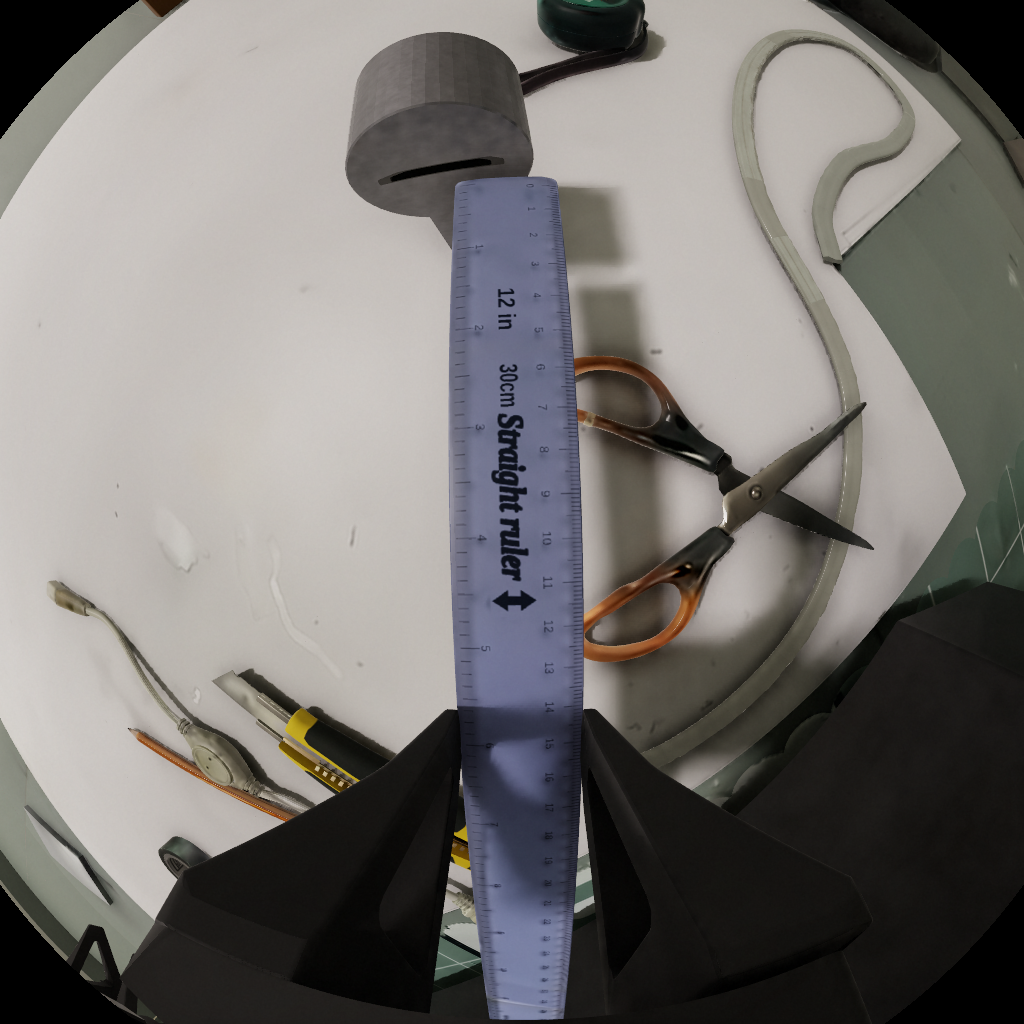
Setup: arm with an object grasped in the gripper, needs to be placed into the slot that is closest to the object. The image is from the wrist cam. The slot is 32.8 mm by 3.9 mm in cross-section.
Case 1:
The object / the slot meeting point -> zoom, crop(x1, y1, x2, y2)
crop(240, 130, 630, 520)
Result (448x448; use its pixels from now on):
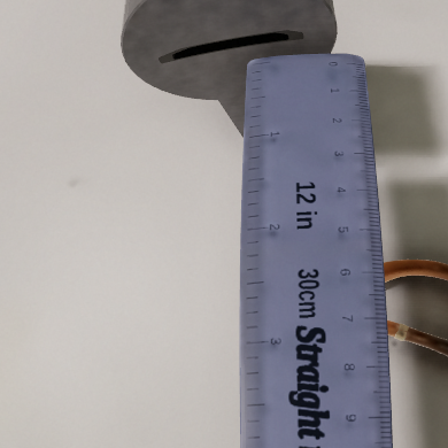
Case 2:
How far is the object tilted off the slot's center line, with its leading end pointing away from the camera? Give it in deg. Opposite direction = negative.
6
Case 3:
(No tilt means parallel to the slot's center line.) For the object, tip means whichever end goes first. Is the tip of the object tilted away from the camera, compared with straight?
Yes
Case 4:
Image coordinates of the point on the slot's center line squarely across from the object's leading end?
x=230, y=68
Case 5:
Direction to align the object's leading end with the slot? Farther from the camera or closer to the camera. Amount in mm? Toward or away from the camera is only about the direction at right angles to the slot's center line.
farther, 3.0 mm
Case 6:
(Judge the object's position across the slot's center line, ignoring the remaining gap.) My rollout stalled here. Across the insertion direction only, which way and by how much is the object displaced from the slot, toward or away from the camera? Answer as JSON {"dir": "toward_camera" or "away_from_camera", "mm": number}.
{"dir": "toward_camera", "mm": 3.0}
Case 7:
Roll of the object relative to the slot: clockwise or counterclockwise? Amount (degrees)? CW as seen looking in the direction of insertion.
clockwise, 2°
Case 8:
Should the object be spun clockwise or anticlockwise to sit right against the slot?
anticlockwise
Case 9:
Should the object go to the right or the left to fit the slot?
It should go to the left.
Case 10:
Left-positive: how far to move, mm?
20.0 mm
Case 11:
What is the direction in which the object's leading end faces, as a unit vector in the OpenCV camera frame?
[-0.03, -1.00, 0.04]
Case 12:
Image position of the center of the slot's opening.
x=229, y=44
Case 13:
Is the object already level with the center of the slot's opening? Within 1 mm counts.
no
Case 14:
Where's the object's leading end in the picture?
x=305, y=55
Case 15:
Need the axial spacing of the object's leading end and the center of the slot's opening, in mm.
9.6 mm
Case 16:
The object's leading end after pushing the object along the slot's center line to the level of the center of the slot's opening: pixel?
x=302, y=31
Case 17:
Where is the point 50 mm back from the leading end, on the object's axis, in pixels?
x=309, y=209
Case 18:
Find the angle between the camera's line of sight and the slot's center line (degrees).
48°
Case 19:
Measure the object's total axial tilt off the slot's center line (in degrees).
8°
